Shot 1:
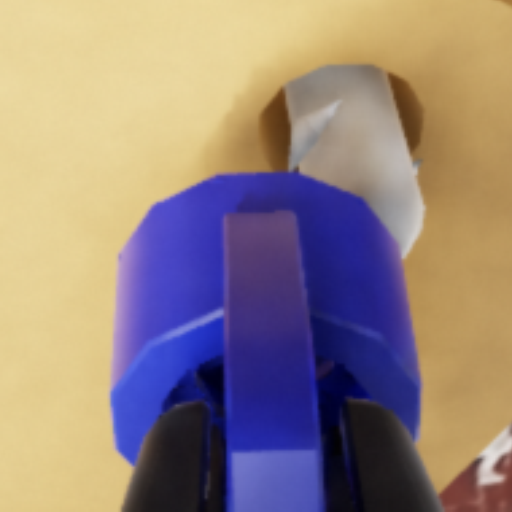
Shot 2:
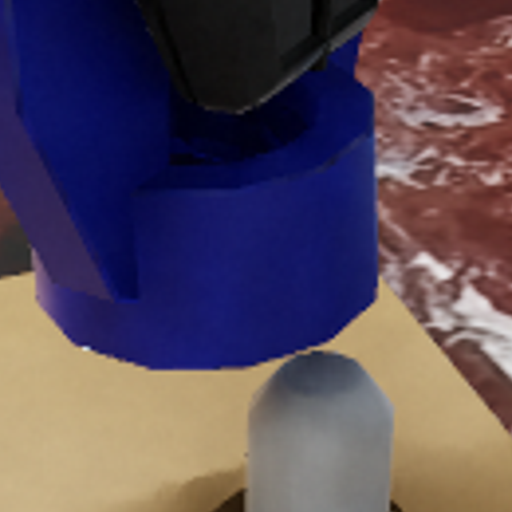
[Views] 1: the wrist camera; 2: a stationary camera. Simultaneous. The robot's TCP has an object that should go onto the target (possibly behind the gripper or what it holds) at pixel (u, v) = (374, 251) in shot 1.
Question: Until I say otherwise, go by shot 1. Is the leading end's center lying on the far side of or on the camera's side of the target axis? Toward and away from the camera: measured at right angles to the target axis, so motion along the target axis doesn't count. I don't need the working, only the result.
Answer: camera's side
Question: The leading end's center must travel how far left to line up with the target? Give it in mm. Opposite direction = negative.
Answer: -9
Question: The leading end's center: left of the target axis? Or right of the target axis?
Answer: left
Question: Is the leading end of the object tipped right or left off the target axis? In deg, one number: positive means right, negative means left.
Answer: 4
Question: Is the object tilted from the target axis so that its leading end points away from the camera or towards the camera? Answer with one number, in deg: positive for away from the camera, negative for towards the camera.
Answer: 1
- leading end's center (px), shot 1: (259, 271)
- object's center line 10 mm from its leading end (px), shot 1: (265, 389)
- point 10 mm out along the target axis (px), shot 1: (400, 364)
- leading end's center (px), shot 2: (211, 285)
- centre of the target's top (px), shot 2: (322, 371)
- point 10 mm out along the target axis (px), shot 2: (326, 234)
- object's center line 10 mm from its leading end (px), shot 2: (202, 144)
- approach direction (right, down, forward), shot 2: [-0.07, 0.83, 0.55]
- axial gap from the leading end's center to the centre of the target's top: 2 mm
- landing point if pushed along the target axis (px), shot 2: (211, 313)
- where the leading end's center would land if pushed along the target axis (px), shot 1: (256, 248)
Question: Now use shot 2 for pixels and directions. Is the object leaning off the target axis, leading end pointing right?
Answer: yes
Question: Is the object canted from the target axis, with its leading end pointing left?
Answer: no
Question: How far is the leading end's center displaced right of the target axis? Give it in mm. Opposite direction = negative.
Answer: -7
